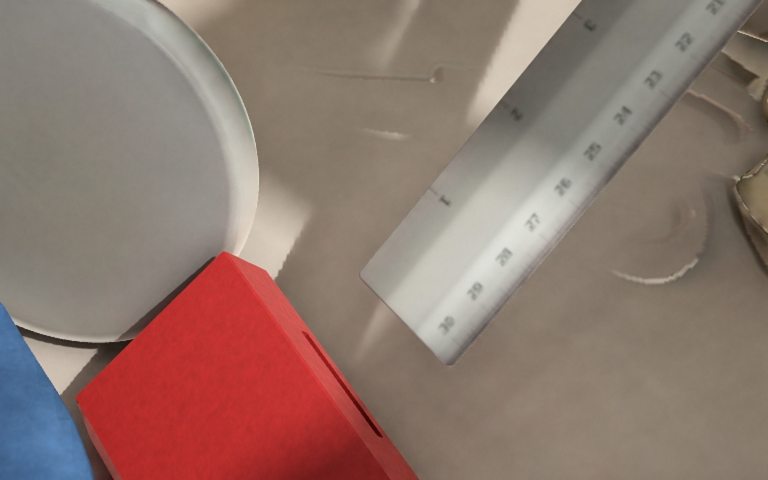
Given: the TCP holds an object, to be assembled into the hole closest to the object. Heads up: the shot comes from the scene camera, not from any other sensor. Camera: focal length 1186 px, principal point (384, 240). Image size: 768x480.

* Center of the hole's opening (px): (341, 382)
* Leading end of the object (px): (402, 321)
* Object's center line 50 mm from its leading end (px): (543, 152)
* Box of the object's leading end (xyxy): [355, 275, 452, 369]
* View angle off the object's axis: 79°
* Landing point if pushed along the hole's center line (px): (337, 382)
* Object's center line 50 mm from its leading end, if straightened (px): (562, 169)

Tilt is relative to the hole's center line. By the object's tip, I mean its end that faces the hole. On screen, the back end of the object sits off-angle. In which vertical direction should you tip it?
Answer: Down

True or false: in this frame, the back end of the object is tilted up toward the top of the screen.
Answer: True

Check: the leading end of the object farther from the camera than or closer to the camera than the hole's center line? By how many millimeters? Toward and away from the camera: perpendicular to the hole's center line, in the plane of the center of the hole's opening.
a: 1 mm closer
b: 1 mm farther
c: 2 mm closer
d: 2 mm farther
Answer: c

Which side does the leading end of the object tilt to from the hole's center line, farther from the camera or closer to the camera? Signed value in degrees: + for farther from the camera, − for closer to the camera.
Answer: 1

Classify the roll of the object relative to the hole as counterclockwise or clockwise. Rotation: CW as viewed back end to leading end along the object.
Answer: Counterclockwise
